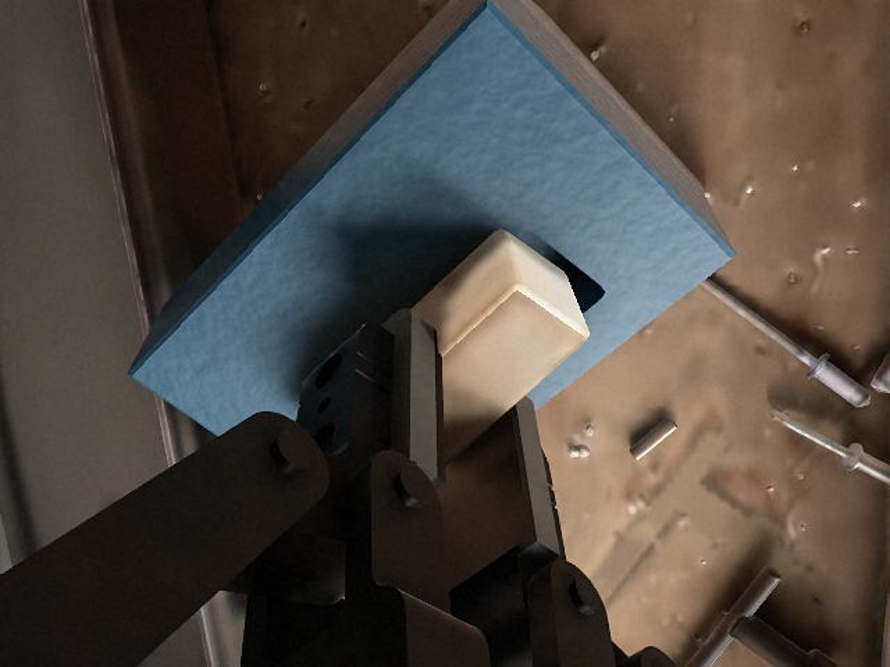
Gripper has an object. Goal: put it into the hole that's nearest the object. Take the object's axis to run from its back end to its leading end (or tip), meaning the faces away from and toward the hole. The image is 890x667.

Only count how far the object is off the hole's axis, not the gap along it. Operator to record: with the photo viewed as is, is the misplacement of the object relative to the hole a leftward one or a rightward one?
Leftward
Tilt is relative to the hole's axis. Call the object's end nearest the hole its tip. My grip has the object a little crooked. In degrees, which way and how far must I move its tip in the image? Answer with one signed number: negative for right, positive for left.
-6°
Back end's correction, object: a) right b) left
b
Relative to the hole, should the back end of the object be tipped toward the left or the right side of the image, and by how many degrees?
Toward the left side, 6 degrees
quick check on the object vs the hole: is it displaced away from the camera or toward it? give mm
toward the camera, 3.7 mm
